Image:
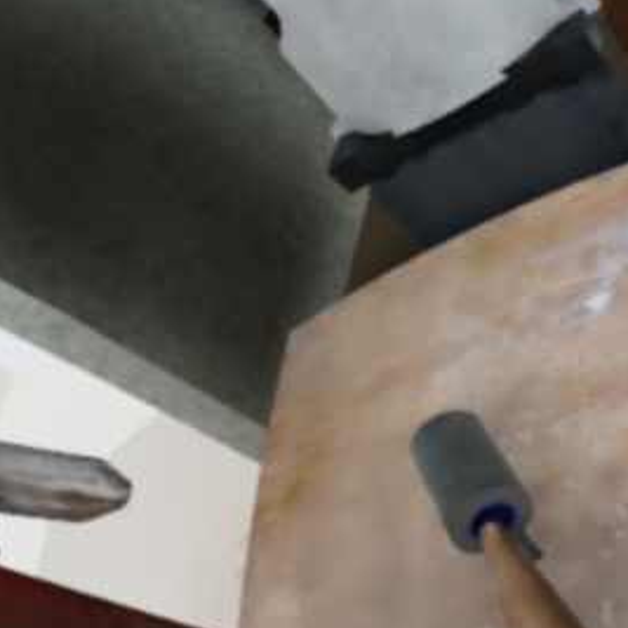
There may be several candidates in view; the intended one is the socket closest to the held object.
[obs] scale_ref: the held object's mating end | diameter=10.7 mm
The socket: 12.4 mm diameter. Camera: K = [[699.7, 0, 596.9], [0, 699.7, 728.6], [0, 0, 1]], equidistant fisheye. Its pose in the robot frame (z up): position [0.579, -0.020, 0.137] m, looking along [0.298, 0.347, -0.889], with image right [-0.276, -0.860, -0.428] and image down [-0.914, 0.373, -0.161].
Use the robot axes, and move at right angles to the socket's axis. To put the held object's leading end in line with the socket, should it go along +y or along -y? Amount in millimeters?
-y, 0.9 mm

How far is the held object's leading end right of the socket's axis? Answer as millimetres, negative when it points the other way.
-1.6

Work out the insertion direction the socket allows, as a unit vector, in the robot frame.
[0.98, 0.22, 0.00]

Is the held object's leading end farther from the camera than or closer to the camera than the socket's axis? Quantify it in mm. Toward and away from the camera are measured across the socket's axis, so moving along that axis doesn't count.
Closer, 2.3 mm

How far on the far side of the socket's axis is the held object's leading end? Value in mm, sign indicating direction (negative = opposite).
-2.3

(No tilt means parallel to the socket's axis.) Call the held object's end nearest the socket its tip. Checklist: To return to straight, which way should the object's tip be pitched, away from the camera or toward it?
The tip should be pitched 3° toward the camera.

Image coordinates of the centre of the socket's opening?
(492, 521)

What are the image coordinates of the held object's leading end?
(489, 527)

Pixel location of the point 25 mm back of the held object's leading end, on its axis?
(524, 594)

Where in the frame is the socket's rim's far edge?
(500, 534)

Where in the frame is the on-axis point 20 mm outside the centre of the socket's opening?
(523, 574)

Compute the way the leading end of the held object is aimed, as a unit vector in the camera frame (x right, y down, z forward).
[-0.43, -0.80, 0.42]

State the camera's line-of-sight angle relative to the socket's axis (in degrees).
50°

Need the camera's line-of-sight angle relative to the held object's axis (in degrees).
46°

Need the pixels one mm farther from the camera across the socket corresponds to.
2.4

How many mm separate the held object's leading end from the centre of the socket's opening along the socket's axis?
3.0 mm

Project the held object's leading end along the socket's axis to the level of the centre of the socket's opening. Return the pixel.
(484, 520)
